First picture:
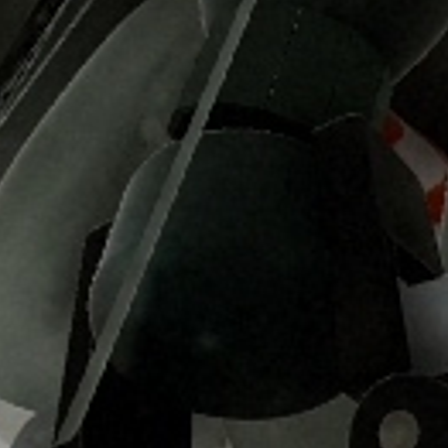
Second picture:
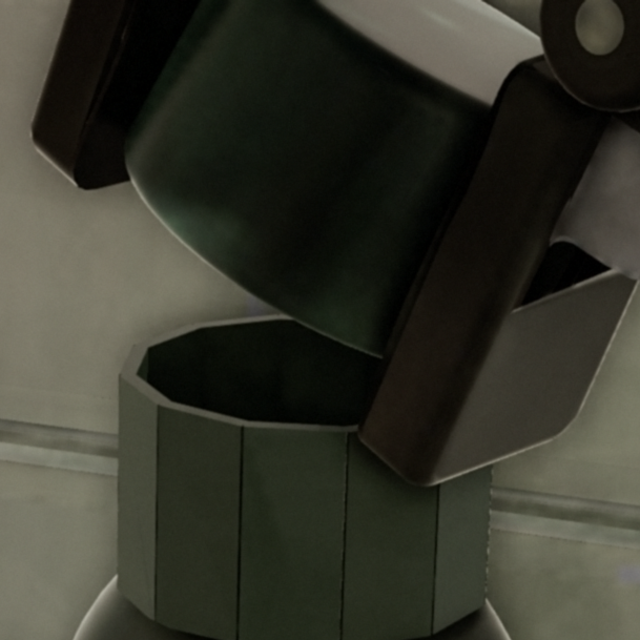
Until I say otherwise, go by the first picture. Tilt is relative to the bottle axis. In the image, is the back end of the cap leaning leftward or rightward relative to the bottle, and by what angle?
Rightward, 7°
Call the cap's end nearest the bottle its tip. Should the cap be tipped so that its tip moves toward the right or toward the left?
Its tip should move toward the right.
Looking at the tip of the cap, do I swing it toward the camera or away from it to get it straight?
Toward
